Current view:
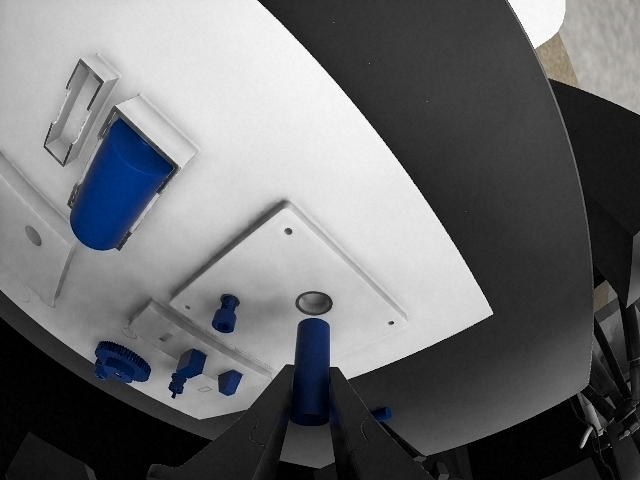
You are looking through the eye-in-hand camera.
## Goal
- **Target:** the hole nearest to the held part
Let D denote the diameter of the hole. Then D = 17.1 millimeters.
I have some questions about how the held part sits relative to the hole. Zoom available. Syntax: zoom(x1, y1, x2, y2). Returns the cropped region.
zoom(190, 220, 430, 460)
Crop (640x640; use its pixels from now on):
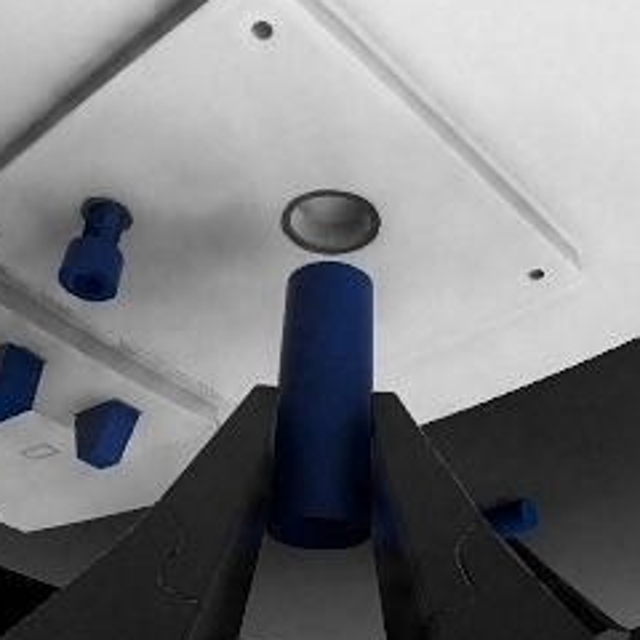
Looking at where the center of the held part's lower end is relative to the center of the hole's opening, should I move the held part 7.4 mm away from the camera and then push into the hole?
Yes. It's already straight, so go ahead.
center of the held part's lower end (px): (330, 285)
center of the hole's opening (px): (330, 223)
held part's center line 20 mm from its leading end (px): (325, 377)
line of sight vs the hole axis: 49°
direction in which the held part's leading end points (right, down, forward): [0.03, -0.61, 0.79]
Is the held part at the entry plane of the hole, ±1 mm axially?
no
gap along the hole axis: 21.7 mm
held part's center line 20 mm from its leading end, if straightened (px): (326, 377)
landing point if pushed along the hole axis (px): (333, 200)
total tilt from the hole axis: 1°
